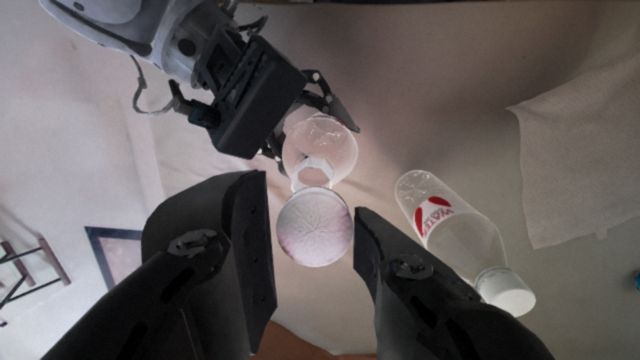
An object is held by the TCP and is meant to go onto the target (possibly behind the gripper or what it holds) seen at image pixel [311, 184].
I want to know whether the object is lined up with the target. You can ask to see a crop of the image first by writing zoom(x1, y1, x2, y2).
zoom(210, 110, 370, 270)
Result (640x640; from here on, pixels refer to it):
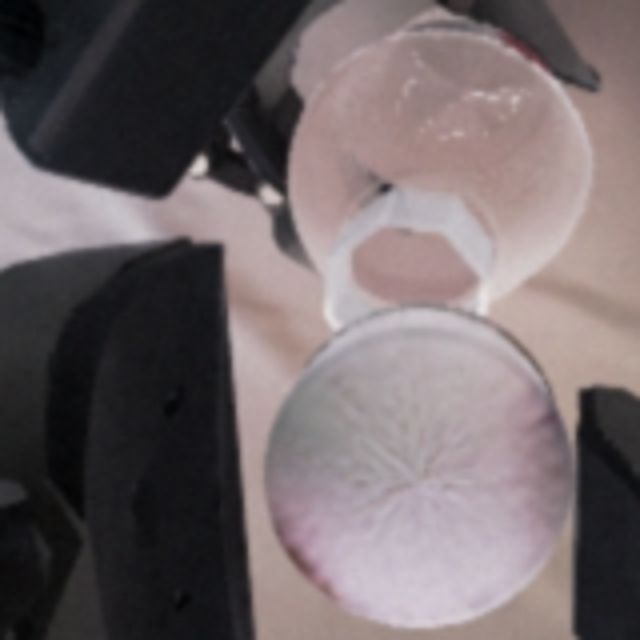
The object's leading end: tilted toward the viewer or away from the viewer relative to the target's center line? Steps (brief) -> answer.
If it were straight, the object would be seen about 32° from end-on
It's seen about 15° from end-on
Its tail end leans 32 - 15 = 17° toward the viewer, so its leading end points away from the viewer
Answer: Away
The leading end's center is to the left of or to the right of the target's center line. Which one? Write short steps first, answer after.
Leading end at x=422, y=438, target at x=405, y=299
Gap along the axis ≈ 33.9 mm
Pushed straight on, it lands at x=442, y=324
Its miss has a component of 41.6 px to the right
Scale that way ≈ 6.37 px/mm
Offset = 41.6 / 6.37 = 6.5 mm
Answer: Right
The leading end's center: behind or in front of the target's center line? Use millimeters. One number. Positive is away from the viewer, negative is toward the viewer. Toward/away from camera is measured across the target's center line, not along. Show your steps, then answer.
Leading end at x=422, y=438, target at x=405, y=299
Gap along the axis ≈ 33.9 mm
Pushed straight on, it lands at x=442, y=324
Its miss has a component of 16.1 px away from the viewer
Scale that way ≈ 5.82 px/mm
Offset = 16.1 / 5.82 = 2.8 mm
Answer: 2.8
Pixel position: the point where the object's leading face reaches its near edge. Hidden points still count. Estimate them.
x=453, y=305
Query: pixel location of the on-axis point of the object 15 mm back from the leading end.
x=418, y=475
